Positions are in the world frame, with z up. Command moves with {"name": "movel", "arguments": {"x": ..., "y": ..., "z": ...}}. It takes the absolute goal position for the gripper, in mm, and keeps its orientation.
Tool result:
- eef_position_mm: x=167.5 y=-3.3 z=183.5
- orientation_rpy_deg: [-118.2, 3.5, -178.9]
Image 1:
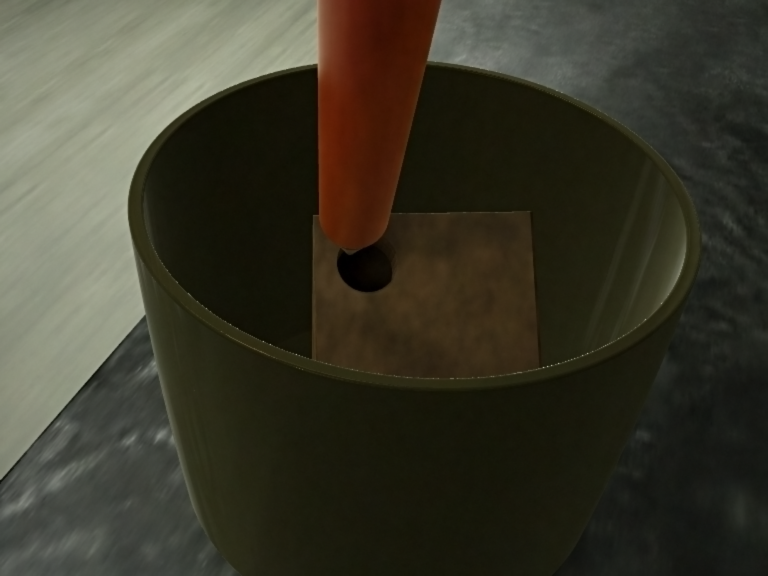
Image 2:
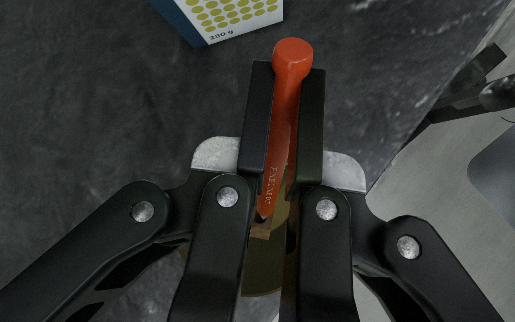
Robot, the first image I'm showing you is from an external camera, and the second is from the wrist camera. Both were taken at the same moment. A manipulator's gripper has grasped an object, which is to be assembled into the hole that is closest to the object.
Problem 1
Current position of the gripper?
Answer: x=167.5 y=-3.3 z=183.5
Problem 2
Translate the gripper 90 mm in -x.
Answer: {"name": "movel", "arguments": {"x": 77.5, "y": -3.3, "z": 183.5}}
